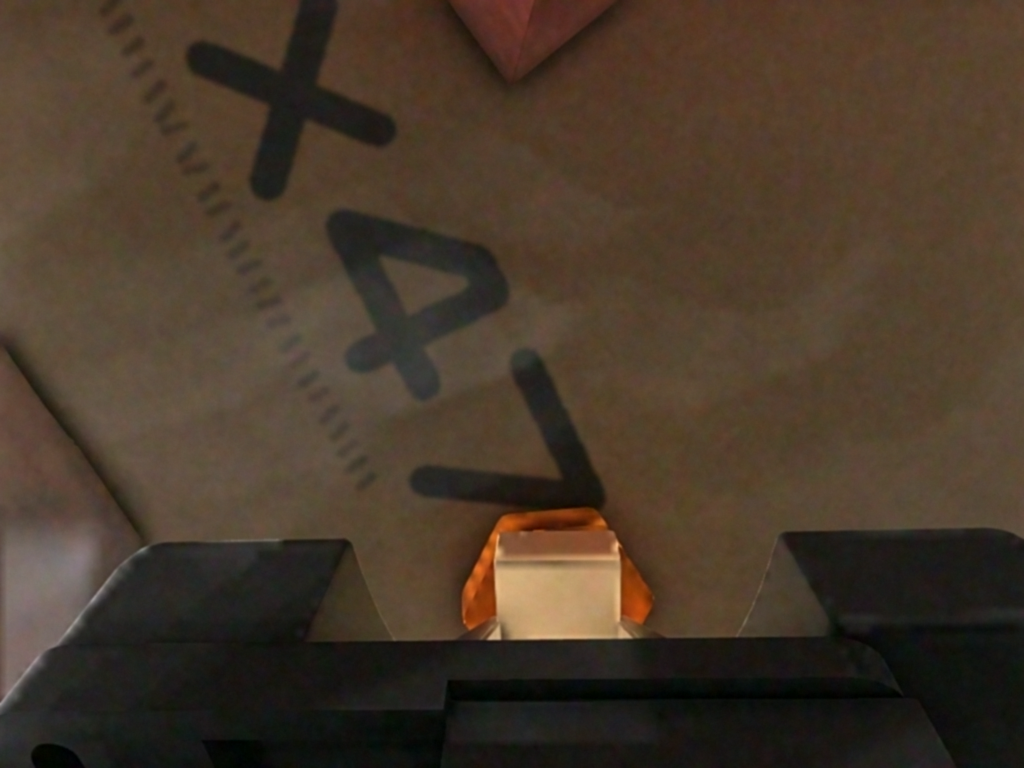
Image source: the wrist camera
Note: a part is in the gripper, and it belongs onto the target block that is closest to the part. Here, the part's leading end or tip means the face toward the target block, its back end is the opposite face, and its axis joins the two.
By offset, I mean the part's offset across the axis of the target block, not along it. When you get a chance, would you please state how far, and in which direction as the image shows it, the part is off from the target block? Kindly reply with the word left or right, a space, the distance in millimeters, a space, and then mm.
left 2 mm
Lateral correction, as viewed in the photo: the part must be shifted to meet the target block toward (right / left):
Right
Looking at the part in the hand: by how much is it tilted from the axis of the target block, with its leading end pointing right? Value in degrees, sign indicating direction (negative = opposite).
9.8
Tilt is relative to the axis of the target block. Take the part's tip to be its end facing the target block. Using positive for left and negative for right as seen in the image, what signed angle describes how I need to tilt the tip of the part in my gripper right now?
9.8°
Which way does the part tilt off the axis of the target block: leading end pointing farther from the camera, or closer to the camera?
closer
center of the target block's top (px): (560, 610)
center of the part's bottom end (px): (558, 632)
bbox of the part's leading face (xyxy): [498, 528, 615, 727]
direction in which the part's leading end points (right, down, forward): [0.05, -0.23, 0.97]
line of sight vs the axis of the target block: 29.2 deg
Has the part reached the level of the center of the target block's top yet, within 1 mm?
no
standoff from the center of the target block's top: 11 mm
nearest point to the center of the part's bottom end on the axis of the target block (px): (567, 631)
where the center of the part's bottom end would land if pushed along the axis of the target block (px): (551, 610)
